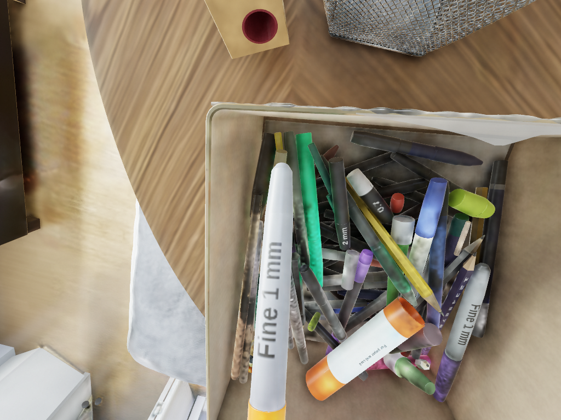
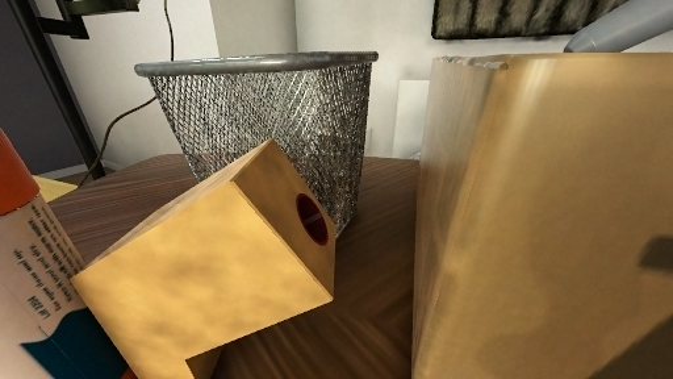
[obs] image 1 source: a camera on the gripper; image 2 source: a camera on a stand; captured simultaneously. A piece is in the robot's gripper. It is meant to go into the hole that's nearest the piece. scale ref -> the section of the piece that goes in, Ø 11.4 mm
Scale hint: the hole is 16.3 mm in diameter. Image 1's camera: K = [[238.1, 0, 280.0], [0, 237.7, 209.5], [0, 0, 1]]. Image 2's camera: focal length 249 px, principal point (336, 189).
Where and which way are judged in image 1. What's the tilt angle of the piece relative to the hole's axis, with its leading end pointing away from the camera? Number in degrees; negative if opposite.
1

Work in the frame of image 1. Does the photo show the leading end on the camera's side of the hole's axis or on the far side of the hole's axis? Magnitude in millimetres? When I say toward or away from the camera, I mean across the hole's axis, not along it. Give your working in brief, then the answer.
Image 1: leading end at (282, 164), hole at (260, 27)
Image 2: leading end at (568, 56), hole at (313, 218)
Let g be the gap along the axis, d the offset away from image 1's camera, and s the offset to the right in image 1
s ≈ 2.8 mm
In image 1 it looks 46.0 mm out along the axis: 0.64 g + 0.77 d - 0.01 s = 46.0
In image 2 it looks 74.3 mm out along the axis: 0.93 g + 0.12 d + 0.36 s = 74.3
Solving: g = 79.6 mm, d = -6.4 mm
So: camera's side, 6.4 mm

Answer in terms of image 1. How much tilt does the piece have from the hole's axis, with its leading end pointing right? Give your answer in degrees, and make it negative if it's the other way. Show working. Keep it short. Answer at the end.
Leading end at (282, 164)
50 mm back along its center line: (274, 290)
If it were straight, that would be at (297, 289)
The difference has a component of 22.8 px left
At about 2.69 px/mm, that's 22.8 / 2.69 = 8.5 mm
Its tail end leans asin(8.5 / 50) = 10° that way, so its leading end points right
So: 10
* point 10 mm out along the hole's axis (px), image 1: (261, 43)
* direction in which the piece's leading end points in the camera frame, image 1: [0.06, -0.97, 0.23]
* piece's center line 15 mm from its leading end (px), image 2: (648, 15)
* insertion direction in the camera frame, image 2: [-0.86, 0.45, 0.25]
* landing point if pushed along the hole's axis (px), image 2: (303, 198)
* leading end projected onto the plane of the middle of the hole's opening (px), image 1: (263, 13)
